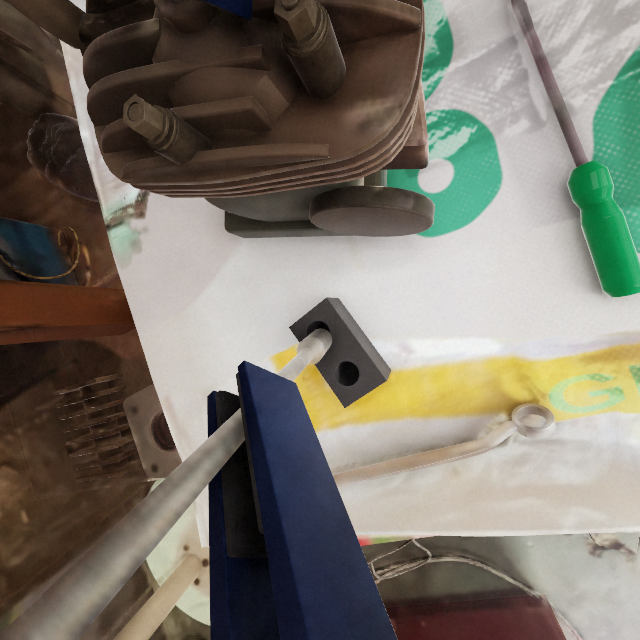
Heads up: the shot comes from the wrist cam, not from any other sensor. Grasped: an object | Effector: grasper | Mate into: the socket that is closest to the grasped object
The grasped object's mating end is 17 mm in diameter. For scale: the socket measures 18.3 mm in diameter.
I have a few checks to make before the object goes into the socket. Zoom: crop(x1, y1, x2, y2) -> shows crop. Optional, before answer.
crop(250, 300, 350, 400)
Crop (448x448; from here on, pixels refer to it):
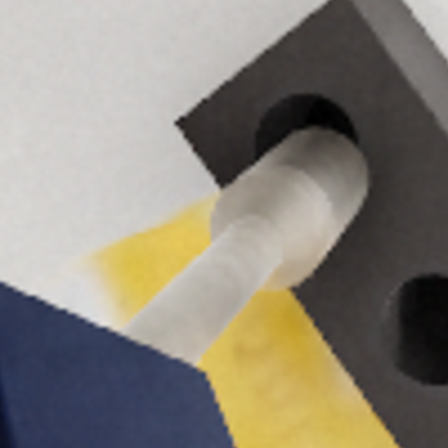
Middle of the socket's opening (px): (305,147)
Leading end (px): (319,176)
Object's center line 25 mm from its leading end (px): (283,214)
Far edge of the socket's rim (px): (256,163)
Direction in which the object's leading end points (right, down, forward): [0.21, -0.16, 0.96]
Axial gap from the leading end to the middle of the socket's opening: 2.9 mm
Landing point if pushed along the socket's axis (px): (324,174)

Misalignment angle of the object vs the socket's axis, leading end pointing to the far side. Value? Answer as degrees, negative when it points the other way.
3

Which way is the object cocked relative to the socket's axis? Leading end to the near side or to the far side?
Far side

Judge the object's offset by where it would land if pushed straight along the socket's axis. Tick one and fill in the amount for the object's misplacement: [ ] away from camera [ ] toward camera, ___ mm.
Toward camera, 1.7 mm

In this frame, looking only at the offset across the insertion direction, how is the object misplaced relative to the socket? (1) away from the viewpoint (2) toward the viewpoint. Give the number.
2

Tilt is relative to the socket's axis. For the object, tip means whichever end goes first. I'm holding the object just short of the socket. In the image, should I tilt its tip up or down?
Down

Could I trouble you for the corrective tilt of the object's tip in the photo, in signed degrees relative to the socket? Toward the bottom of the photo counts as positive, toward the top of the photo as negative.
+8°
